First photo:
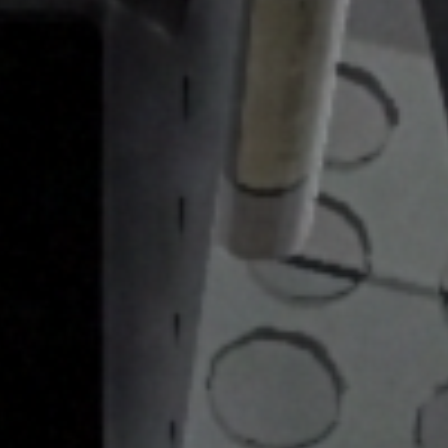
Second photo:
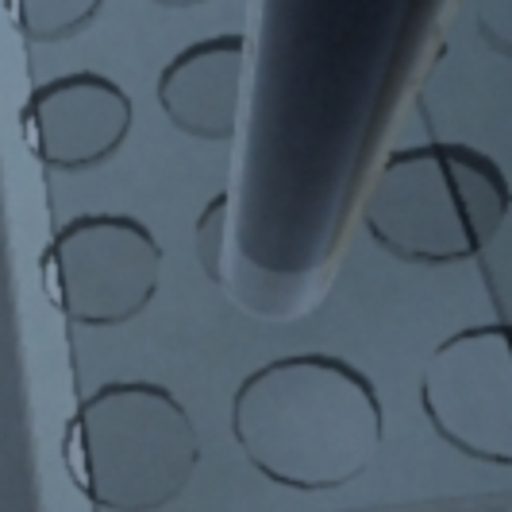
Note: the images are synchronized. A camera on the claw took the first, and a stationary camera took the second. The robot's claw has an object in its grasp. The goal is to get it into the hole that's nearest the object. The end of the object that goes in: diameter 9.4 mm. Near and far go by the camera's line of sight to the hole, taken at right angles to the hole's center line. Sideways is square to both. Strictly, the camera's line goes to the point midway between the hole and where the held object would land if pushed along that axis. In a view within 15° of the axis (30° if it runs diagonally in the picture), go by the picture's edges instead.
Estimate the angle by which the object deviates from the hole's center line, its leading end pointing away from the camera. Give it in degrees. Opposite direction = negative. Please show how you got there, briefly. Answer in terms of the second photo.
If it were straight, the object would be seen about 25° from end-on
It's seen about 20° from end-on
Its top leans 25 - 20 = 5° nearer to the camera, so its leading end points further from the camera
So: 5
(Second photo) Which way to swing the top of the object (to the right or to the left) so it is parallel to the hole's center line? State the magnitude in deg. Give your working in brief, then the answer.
Leading end at (274, 272)
30 mm back along its center line: (317, 114)
If it were straight, that would be at (292, 71)
The difference has a component of 27.8 px to the right
At about 17.22 px/mm, that's 27.8 / 17.22 = 1.6 mm
Its top leans asin(1.6 / 30) = 3° that way, so its leading end points to the left
So: 3° left
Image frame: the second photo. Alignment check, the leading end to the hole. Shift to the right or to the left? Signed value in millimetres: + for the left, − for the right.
1.6
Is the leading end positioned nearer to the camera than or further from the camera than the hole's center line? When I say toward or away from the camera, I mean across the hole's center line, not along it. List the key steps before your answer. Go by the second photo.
The second photo: leading end at (274, 272), hole at (259, 234)
The first photo: leading end at (257, 222), hole at (308, 243)
Let g be the gap along the axis, d the offset away from the second photo's camera, and s the offset to the right in the second photo
s ≈ 1.6 mm
In the second photo it looks -3.5 mm out along the axis: 0.46 g + 0.89 d - 0.02 s = -3.5
In the first photo it looks 0.1 mm out along the axis: 0.52 g - 0.09 d - 0.85 s = 0.1
Solving: g = 2.0 mm, d = -4.9 mm
So: nearer
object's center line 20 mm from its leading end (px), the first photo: (272, 105)
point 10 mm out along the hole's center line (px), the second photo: (261, 181)
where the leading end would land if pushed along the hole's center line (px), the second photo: (273, 281)
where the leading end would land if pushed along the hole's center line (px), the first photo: (254, 232)
